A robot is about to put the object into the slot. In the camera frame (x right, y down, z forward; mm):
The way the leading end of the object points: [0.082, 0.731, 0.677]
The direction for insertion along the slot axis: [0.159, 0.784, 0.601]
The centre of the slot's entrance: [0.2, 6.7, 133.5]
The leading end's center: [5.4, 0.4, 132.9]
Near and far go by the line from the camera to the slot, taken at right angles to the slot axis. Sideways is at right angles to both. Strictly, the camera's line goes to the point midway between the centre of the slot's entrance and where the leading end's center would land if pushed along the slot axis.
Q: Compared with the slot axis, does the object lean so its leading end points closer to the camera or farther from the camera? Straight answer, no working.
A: farther
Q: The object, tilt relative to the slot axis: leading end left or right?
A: left
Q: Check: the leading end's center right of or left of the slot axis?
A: right
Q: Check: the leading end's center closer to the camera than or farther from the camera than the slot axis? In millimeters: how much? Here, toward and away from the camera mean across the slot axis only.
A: farther, 2.8 mm
